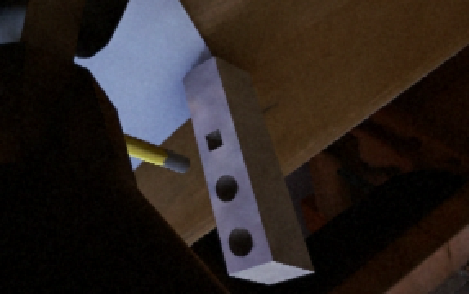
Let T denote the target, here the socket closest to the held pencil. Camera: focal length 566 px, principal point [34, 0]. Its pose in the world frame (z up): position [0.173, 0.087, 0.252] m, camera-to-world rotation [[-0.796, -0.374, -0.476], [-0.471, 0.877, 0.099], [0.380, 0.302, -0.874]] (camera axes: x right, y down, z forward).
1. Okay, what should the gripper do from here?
Shift the held pencil 3.6 mm down in the image and 2.3 mm away from the camera. Then guide it straight in.

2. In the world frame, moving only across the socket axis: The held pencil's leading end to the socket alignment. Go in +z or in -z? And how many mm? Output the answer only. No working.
1.0 mm -z

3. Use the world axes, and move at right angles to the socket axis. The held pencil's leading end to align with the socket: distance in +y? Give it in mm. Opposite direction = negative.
+4.1

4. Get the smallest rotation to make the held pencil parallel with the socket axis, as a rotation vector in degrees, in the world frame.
[0, 1, 0]

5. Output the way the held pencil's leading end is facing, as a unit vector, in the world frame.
[-1.00, 0.01, -0.01]

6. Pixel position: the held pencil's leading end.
[184, 164]

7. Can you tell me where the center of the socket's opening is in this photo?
[226, 188]

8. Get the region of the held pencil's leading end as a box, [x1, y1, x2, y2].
[177, 156, 190, 173]

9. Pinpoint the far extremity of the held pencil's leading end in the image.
[177, 162]

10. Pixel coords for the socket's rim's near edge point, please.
[237, 192]

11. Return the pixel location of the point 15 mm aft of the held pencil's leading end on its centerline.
[159, 156]

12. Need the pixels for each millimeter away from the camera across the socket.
1.9

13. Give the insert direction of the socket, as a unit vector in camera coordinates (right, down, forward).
[0.80, 0.37, 0.48]

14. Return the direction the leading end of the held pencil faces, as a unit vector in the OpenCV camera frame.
[0.79, 0.38, 0.49]

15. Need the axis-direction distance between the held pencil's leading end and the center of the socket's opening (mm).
32.5

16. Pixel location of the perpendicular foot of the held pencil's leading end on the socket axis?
[177, 171]

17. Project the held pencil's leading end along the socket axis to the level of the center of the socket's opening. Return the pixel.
[232, 181]
